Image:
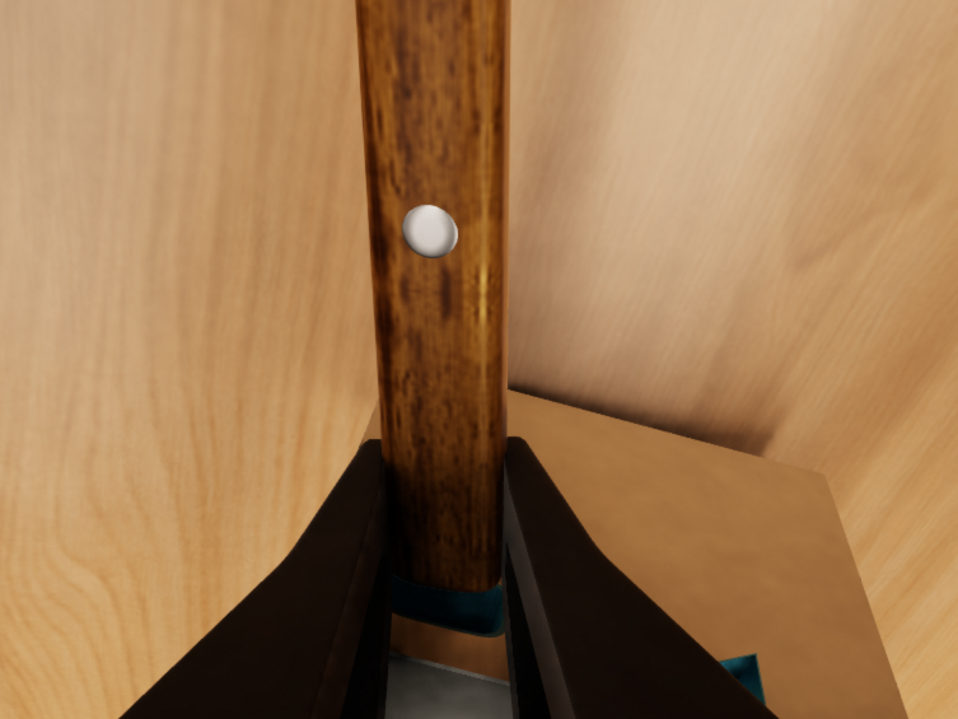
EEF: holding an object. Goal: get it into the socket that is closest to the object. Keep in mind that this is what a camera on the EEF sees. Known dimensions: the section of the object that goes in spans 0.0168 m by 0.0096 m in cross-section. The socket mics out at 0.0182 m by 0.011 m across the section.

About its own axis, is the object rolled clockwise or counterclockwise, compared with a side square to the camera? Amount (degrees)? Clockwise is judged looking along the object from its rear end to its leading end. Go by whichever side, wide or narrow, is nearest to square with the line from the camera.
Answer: clockwise, 13.2 degrees
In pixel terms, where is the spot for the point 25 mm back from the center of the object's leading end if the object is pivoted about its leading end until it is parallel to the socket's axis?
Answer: (487, 446)
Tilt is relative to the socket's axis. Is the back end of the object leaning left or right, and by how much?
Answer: Left, 12.8°
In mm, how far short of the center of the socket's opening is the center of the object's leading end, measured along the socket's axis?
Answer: 2.7 mm
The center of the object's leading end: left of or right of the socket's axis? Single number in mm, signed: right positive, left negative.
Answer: -0.5
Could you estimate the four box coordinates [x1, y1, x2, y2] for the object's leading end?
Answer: [399, 553, 496, 599]
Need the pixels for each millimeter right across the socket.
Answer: 6.6
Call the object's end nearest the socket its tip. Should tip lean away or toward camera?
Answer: toward
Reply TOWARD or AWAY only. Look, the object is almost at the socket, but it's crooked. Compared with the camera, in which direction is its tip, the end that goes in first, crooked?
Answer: AWAY
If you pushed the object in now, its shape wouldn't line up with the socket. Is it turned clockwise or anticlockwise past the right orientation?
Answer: It's turned clockwise past it.
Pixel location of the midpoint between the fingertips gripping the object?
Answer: (445, 470)
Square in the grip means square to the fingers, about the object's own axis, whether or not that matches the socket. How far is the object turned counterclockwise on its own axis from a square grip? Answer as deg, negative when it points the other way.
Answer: -12.5
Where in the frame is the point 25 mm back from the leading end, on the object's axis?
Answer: (444, 444)
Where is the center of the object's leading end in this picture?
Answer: (448, 575)
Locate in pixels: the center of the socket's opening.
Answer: (445, 596)
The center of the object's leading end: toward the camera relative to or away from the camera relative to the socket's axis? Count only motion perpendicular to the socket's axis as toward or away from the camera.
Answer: away
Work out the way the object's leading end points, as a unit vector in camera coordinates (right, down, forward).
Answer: [0.01, 0.78, 0.62]
